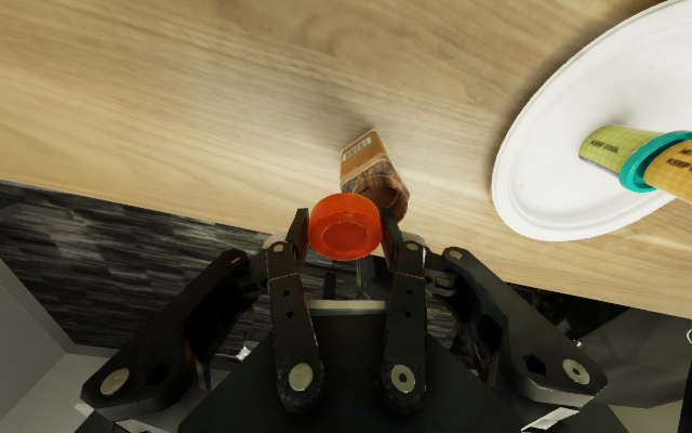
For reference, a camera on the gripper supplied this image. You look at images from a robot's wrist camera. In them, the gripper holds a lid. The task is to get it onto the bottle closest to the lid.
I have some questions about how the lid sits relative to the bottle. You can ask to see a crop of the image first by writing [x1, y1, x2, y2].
[260, 90, 480, 310]
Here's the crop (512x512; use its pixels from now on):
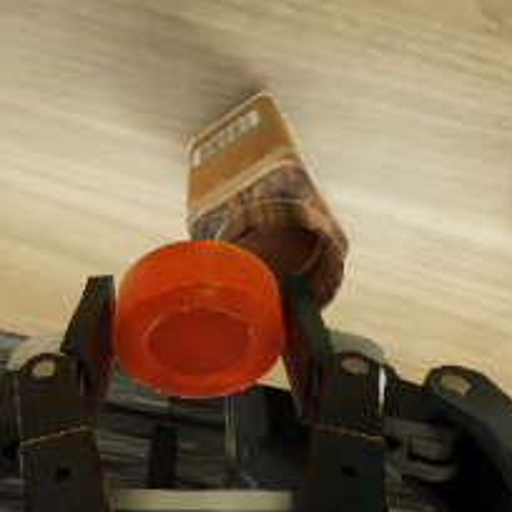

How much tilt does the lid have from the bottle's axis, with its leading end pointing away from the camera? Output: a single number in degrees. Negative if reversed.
-8.1

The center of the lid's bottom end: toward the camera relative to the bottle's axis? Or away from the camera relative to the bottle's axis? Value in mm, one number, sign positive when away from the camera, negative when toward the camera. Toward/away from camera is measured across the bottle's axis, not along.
0.2
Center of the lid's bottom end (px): [197, 304]
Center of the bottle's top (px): [278, 277]
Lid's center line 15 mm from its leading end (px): [199, 344]
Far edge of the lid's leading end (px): [207, 356]
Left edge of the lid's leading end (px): [118, 312]
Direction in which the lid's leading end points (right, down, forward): [-0.03, -0.68, 0.73]
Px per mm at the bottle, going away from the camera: 2.9
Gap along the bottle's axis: 8.4 mm
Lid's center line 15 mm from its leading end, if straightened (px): [197, 339]
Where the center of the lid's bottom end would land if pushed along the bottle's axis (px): [198, 286]
